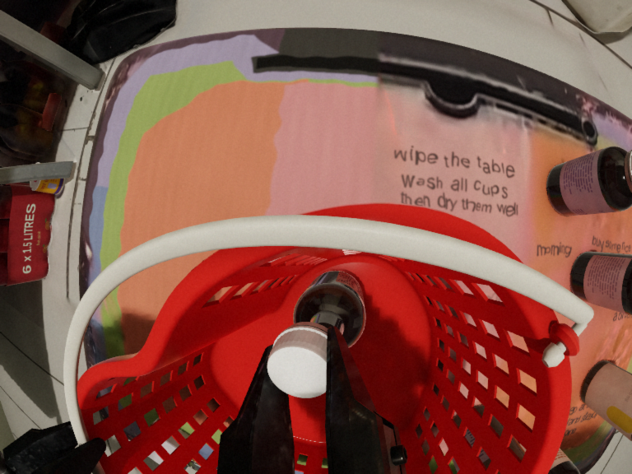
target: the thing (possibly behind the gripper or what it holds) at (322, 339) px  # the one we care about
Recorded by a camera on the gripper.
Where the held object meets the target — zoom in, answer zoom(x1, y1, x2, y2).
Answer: zoom(240, 270, 360, 390)
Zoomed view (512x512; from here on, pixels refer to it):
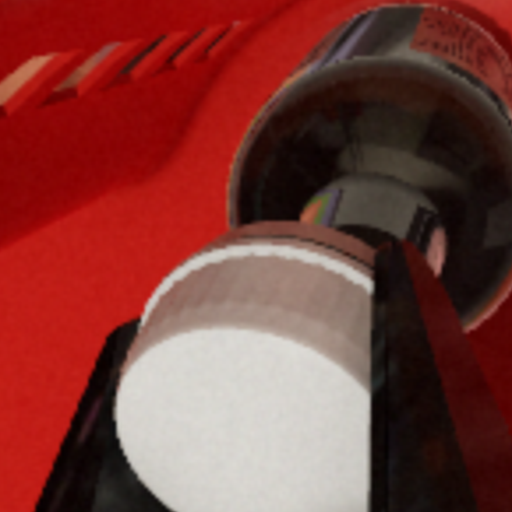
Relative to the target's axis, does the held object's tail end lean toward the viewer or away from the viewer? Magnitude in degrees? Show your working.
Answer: Leading end at (299, 331)
10 mm back along its center line: (269, 403)
If it were straight, that would be at (279, 383)
The difference has a component of 23.8 px away from the viewer
At about 11.81 px/mm, that's 23.8 / 11.81 = 2.0 mm
Its tail end leans asin(2.0 / 10) = 12° that way, so its leading end points toward the viewer
Answer: 12 deg away
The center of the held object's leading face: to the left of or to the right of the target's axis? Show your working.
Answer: Leading end at (299, 331), target at (354, 297)
Gap along the axis ≈ 13.8 mm
Pushed straight on, it lands at (322, 274)
Its miss has a component of 38.5 px to the left
Scale that way ≈ 11.0 px/mm
Offset = 38.5 / 11.0 = 3.5 mm
Answer: left
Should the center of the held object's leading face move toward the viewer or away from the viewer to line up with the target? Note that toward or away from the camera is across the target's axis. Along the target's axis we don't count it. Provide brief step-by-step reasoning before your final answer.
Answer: Leading end at (299, 331), target at (354, 297)
Gap along the axis ≈ 13.8 mm
Pushed straight on, it lands at (322, 274)
Its miss has a component of 12.4 px toward the viewer
Scale that way ≈ 10.01 px/mm
Offset = 12.4 / 10.01 = 1.2 mm
Answer: away
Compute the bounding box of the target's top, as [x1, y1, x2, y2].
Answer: [275, 223, 434, 368]
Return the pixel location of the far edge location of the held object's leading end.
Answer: (269, 425)
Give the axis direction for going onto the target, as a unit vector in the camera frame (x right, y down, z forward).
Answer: [0.13, -0.01, 0.99]
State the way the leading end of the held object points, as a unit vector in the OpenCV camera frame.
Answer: [0.20, -0.19, 0.96]
